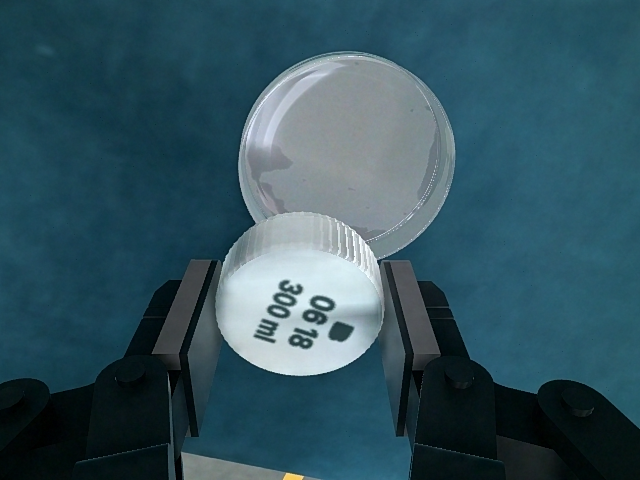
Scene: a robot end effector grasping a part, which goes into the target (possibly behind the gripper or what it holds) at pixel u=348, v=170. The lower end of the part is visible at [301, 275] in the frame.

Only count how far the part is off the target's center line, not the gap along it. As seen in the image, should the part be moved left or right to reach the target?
Right
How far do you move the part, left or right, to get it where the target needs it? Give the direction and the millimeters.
19.5 mm right
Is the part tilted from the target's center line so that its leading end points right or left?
Right
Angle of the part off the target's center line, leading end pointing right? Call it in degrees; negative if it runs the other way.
6.3
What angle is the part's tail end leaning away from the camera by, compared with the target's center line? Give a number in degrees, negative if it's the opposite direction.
5.5
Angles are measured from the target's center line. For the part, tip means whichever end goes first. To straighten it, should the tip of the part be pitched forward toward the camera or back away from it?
The tip should be pitched back away from the camera.
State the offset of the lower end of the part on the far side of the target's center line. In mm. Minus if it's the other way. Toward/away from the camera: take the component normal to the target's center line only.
19.0
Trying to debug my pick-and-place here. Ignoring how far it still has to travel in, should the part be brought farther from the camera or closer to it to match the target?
Closer
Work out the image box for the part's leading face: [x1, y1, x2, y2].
[227, 211, 375, 330]
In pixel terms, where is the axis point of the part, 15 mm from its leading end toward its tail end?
[300, 312]
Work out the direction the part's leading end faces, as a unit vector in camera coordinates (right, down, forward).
[-0.01, -0.54, 0.84]
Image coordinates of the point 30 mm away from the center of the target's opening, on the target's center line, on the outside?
[368, 212]
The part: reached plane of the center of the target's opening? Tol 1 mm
No
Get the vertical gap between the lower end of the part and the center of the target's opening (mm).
16.4 mm
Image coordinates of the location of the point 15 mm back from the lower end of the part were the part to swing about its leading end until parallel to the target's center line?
[305, 306]
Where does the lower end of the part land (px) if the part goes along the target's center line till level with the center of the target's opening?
[297, 247]
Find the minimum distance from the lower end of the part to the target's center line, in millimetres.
27.2 mm
